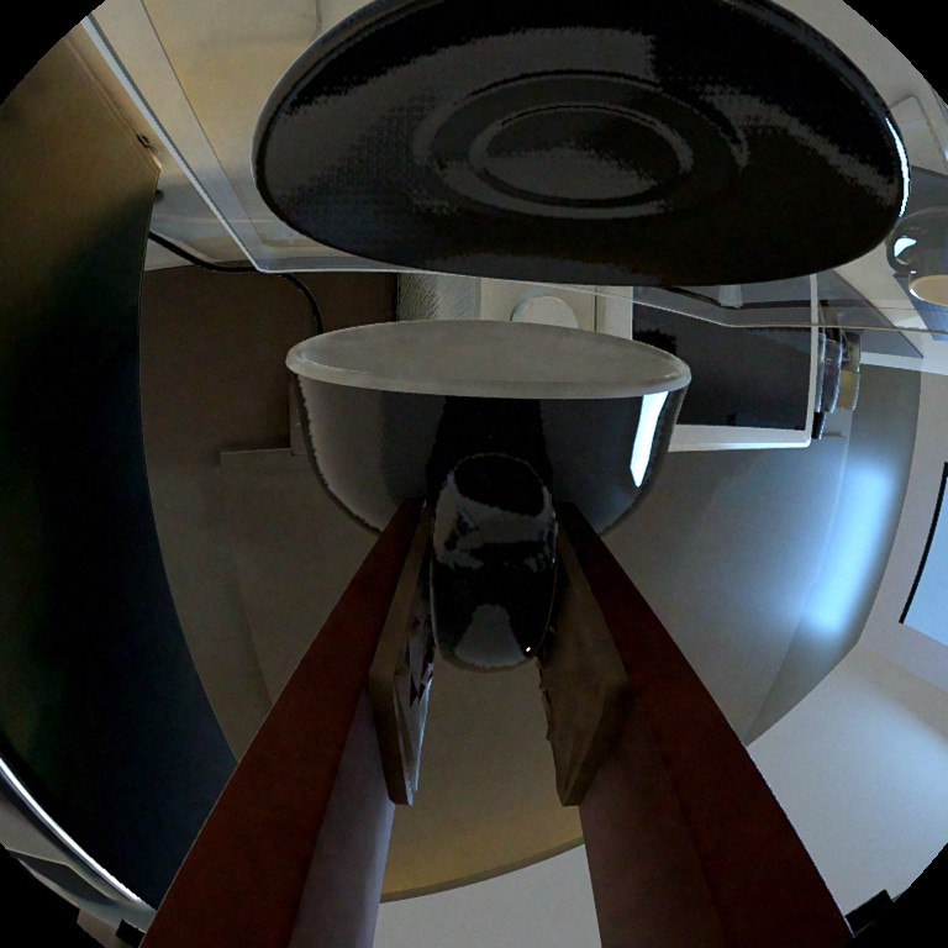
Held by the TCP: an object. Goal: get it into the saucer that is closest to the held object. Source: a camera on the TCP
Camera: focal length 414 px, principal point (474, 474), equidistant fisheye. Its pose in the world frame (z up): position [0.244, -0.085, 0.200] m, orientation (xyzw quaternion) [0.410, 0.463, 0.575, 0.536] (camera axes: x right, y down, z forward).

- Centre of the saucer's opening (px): (583, 220)
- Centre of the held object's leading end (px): (489, 333)
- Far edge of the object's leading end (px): (504, 320)
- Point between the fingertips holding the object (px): (487, 566)
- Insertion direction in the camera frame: [0.02, -0.97, -0.24]
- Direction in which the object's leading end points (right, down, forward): [0.03, -0.90, -0.43]
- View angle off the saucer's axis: 68.1°
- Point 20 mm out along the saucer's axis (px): (583, 295)
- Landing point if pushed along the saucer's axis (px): (492, 231)
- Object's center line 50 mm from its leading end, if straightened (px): (484, 511)

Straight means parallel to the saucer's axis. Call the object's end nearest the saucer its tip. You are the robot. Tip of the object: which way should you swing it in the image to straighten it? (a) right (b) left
b

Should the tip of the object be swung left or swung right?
It should be swung left.

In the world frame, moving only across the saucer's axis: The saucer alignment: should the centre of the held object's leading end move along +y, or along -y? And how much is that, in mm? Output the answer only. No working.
+y, 21.0 mm

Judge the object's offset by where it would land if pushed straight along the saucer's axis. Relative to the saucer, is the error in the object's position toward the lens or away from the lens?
Away from the lens

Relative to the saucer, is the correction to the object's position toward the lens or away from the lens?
Toward the lens

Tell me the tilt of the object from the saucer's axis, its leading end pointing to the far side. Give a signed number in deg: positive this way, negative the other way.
-12.0

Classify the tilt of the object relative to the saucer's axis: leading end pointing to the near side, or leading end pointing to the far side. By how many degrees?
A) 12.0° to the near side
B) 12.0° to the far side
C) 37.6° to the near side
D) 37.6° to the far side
A

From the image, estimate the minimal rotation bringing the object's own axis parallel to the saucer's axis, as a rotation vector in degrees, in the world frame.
[1, -12, 0]

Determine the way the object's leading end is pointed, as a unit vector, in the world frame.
[-0.21, -0.02, -0.98]

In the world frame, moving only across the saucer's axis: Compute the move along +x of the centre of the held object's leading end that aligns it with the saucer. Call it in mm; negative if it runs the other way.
-15.2
